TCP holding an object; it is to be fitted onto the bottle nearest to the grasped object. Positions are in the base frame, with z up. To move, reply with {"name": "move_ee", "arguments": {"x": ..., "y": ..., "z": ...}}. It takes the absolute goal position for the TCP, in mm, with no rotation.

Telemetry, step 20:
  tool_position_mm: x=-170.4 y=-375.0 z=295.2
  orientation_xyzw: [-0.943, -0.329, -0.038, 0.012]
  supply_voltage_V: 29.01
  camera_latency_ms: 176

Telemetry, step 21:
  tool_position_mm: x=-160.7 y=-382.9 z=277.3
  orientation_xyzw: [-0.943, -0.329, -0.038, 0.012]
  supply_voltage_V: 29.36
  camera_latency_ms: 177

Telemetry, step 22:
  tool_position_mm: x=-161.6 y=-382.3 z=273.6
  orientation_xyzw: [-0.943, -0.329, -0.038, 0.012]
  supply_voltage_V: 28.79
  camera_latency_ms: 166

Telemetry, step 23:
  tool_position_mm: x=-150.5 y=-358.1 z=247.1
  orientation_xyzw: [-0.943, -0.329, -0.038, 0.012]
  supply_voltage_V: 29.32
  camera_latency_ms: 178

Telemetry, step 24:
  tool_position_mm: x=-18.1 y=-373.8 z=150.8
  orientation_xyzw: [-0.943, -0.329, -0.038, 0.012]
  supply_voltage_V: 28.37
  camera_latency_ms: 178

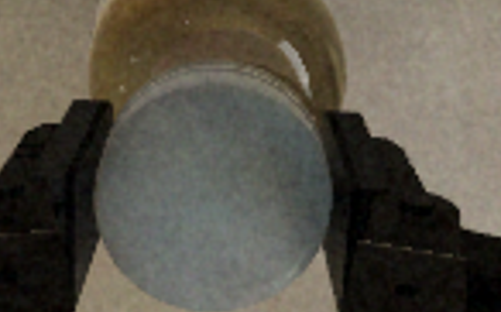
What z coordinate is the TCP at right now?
150.8 mm

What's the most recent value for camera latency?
178 ms

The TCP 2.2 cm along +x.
{"name": "move_ee", "arguments": {"x": 3.9, "y": -373.8, "z": 150.8}}
